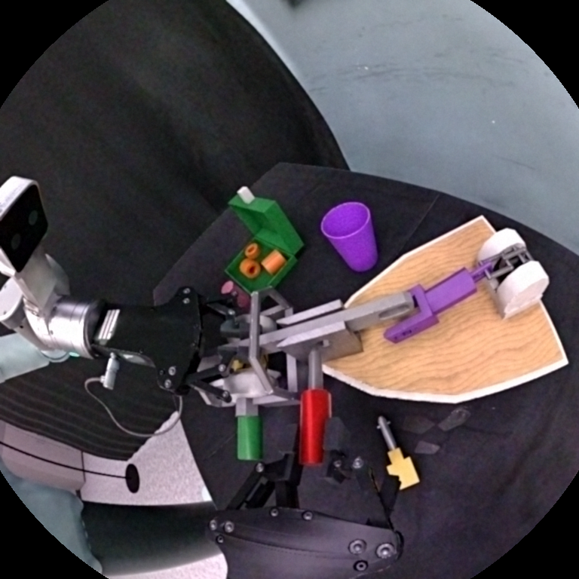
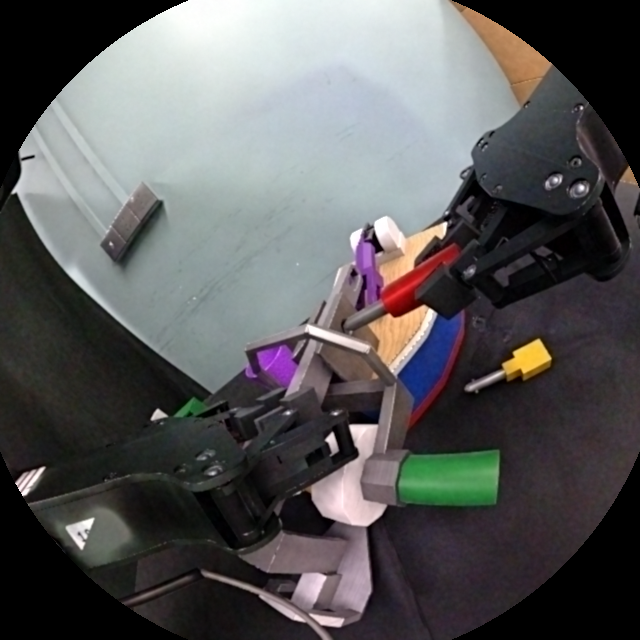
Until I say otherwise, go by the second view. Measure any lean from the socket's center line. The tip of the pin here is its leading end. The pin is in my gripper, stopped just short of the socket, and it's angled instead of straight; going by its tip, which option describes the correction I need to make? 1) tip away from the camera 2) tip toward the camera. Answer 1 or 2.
2
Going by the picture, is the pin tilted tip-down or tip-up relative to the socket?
tip-down
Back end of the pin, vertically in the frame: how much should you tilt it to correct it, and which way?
10°, down
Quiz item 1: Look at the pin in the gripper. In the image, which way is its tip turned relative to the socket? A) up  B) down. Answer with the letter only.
B
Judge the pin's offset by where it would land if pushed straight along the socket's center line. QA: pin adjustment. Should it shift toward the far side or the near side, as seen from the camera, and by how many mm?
Far side, 6.7 mm
